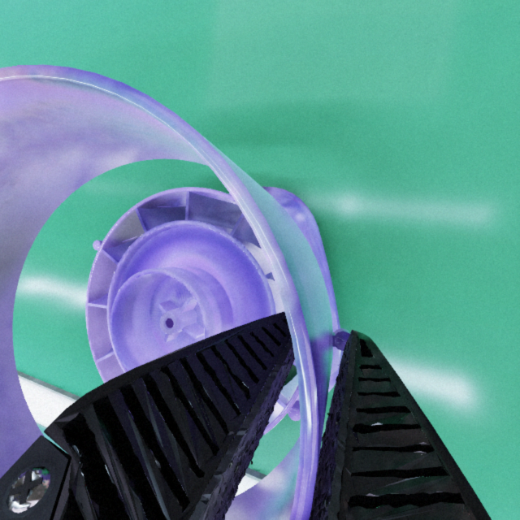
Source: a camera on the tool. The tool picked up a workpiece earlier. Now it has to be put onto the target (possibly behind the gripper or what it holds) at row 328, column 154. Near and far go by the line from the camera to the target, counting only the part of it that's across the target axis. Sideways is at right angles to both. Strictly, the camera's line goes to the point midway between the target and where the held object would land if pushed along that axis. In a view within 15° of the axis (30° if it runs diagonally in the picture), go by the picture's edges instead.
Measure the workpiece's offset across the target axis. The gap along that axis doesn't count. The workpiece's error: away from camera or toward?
Toward the camera.
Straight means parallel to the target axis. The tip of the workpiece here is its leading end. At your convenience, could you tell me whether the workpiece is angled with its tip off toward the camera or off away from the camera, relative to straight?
Away
